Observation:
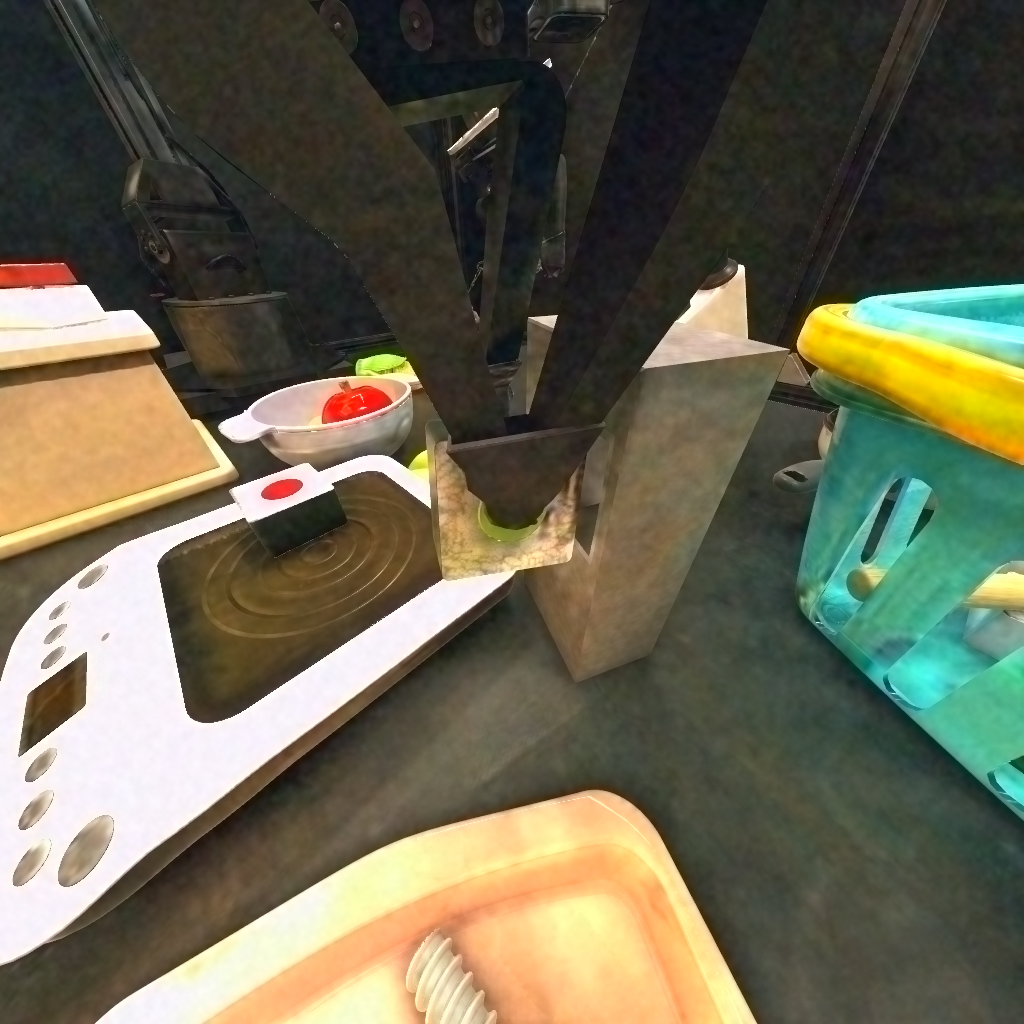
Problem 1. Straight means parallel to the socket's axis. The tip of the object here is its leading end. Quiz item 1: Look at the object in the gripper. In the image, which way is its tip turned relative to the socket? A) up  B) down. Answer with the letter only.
B
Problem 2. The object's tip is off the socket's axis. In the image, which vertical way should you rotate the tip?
Up
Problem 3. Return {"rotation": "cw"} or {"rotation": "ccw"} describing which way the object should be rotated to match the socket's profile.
{"rotation": "cw"}
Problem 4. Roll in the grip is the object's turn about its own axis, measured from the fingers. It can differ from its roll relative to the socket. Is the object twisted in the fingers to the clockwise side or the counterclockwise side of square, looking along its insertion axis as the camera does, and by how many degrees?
the counterclockwise side, 12 degrees
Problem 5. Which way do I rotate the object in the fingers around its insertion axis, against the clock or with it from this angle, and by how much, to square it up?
With the clock, 12°
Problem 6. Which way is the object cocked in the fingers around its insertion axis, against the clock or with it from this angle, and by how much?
Against the clock, 12°
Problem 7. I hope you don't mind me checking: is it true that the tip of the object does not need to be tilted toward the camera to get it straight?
No
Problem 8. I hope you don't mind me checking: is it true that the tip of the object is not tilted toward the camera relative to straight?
Yes
